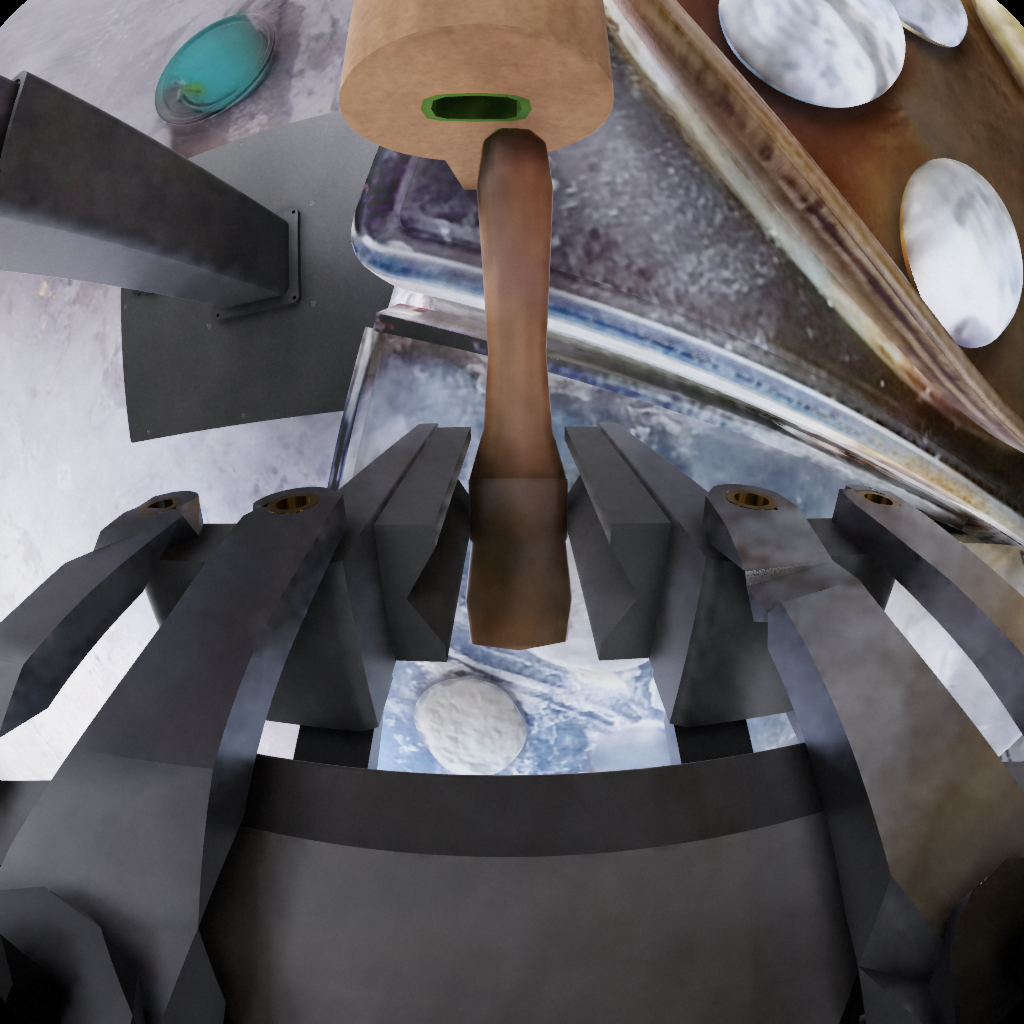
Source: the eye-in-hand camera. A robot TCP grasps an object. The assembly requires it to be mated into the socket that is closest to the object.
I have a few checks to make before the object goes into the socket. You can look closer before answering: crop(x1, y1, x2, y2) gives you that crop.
crop(330, 40, 690, 400)
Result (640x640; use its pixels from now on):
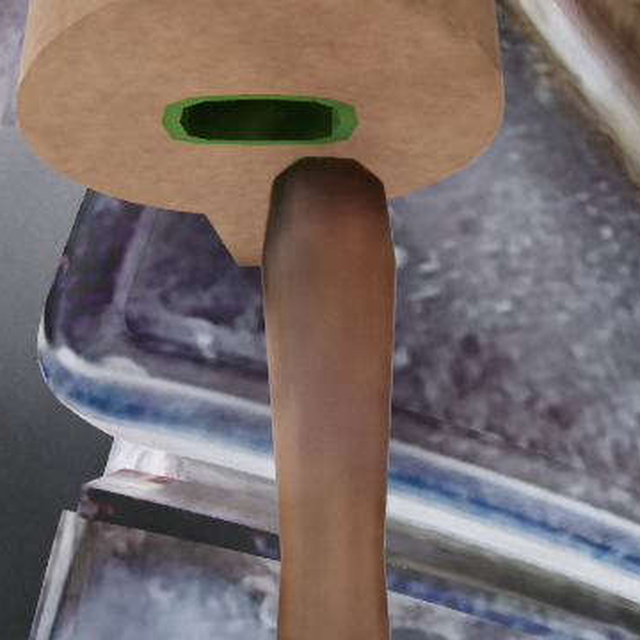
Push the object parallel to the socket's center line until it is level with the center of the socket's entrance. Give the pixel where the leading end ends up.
x=327, y=116
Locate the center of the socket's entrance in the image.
x=260, y=120
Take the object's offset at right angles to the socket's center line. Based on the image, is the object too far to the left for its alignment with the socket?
No
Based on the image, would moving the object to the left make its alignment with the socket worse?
No
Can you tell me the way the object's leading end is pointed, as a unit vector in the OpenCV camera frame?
[-0.01, -1.00, -0.01]
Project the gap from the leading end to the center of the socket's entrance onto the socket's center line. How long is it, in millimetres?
9.5 mm
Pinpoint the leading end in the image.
x=327, y=162
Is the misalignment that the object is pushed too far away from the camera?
No
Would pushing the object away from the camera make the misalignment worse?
No
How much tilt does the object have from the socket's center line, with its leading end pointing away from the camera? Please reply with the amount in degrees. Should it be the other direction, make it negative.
14
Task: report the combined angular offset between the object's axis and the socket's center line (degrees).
14°
